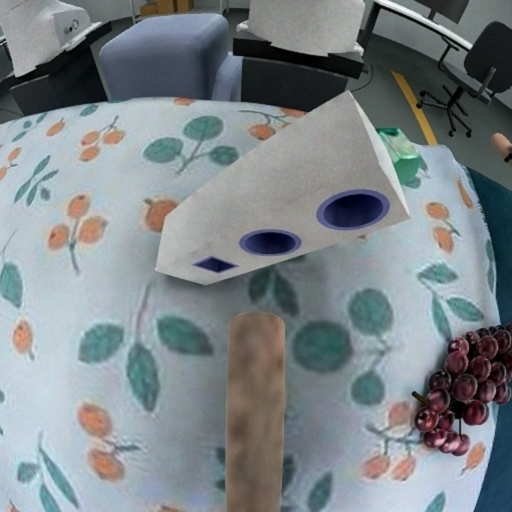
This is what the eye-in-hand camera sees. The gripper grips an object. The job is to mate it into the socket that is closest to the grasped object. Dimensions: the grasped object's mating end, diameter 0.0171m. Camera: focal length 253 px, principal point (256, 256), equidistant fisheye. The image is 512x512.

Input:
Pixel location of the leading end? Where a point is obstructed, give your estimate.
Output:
(257, 312)
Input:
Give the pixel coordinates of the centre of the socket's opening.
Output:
(270, 244)
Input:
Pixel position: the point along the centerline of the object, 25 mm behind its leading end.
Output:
(255, 392)
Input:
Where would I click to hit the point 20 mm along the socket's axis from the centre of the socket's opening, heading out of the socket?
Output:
(270, 299)
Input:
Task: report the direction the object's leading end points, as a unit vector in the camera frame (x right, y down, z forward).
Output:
[0.02, -0.92, 0.39]
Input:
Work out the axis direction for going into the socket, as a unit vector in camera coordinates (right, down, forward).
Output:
[0.02, -0.92, 0.39]
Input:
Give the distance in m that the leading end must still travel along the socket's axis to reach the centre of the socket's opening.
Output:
0.025 m
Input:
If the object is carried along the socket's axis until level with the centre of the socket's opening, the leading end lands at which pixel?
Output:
(258, 240)
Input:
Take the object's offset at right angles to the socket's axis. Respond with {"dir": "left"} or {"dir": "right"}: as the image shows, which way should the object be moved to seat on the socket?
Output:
{"dir": "right"}
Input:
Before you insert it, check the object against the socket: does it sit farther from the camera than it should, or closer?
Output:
Closer
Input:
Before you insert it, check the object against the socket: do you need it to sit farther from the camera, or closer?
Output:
Farther
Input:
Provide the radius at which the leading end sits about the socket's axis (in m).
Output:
0.005
